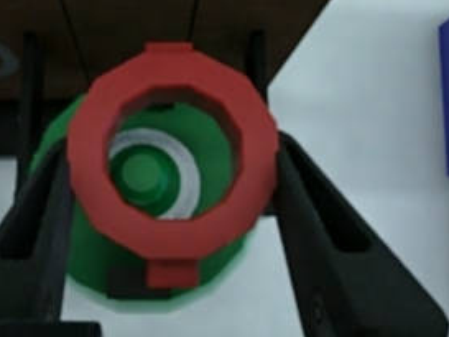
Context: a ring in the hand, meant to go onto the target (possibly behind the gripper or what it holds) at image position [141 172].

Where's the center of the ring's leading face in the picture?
[169, 161]

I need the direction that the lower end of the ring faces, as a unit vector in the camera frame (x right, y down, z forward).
[0.02, 0.14, 0.99]

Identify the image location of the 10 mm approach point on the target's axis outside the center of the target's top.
[141, 166]

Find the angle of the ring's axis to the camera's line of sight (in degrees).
13.3°

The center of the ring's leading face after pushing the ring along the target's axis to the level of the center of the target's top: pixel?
[167, 170]

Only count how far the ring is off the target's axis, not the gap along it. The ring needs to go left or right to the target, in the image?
Left

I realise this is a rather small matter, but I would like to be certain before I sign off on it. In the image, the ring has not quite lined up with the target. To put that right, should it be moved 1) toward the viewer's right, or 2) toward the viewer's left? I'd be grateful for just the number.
2
